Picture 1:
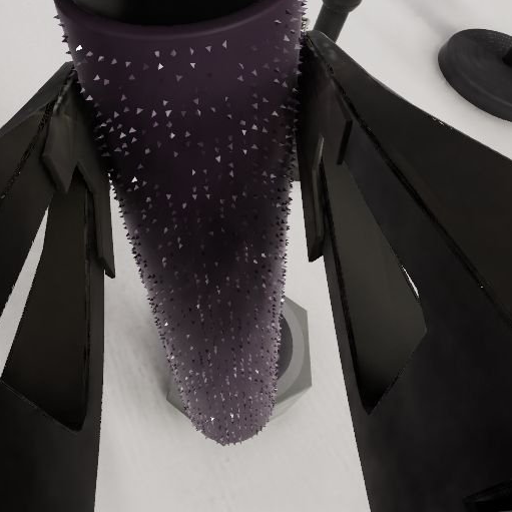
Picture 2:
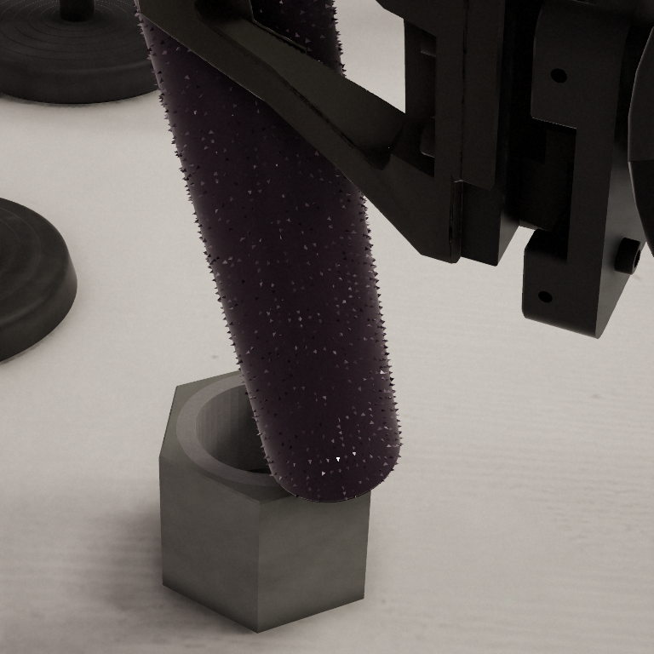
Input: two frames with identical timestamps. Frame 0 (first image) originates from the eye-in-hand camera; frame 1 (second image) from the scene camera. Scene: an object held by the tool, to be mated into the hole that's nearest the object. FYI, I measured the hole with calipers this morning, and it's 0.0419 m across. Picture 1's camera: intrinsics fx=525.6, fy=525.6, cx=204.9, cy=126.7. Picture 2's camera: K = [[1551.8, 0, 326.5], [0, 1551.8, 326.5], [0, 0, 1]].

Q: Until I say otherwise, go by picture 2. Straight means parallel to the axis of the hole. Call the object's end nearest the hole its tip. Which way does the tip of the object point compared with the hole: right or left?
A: Right

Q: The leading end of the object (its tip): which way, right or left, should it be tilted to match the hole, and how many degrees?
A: Left, 11°

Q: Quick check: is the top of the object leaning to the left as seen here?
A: Yes.

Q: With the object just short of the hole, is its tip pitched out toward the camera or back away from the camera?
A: Back away from the camera

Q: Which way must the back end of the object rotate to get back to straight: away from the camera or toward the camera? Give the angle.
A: Away from the camera, 10°

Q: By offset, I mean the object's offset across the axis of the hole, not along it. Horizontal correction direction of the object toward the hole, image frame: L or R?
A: L

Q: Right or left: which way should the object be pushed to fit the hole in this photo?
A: It should be pushed to the left.

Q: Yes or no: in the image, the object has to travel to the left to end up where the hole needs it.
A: Yes

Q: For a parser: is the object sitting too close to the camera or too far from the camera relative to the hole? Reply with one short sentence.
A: It is too close to the camera.

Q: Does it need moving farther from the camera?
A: Yes.

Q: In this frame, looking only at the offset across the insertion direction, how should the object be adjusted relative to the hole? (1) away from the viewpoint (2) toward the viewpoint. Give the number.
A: 1
